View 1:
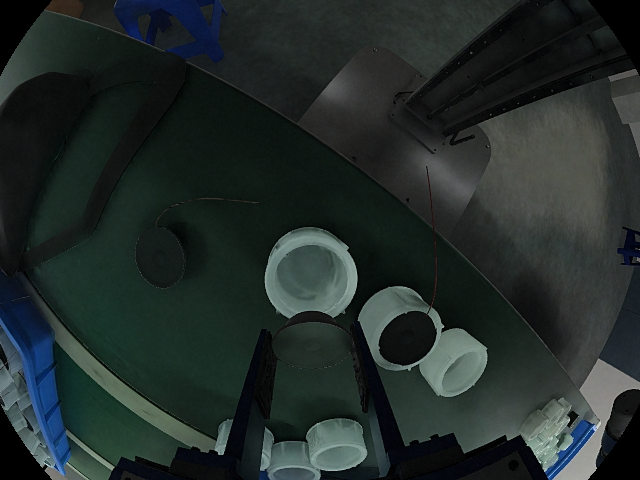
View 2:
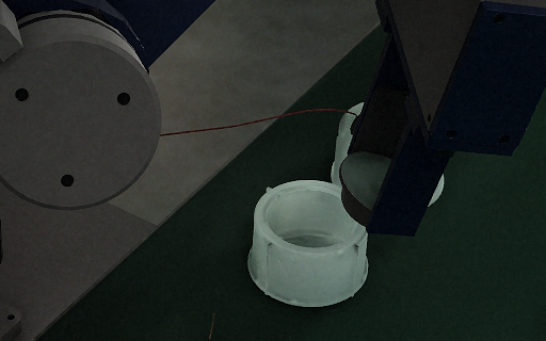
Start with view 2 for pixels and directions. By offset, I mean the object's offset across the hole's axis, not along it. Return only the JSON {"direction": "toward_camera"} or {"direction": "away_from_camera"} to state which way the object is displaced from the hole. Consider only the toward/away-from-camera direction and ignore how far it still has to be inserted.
{"direction": "away_from_camera"}
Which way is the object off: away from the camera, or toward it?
away
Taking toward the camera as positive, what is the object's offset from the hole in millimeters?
-3.3 mm
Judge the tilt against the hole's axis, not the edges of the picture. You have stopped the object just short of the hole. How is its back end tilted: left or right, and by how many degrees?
Right, 21°
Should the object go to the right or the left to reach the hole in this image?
The left
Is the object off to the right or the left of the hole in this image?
The right
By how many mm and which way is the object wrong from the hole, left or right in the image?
30.1 mm right
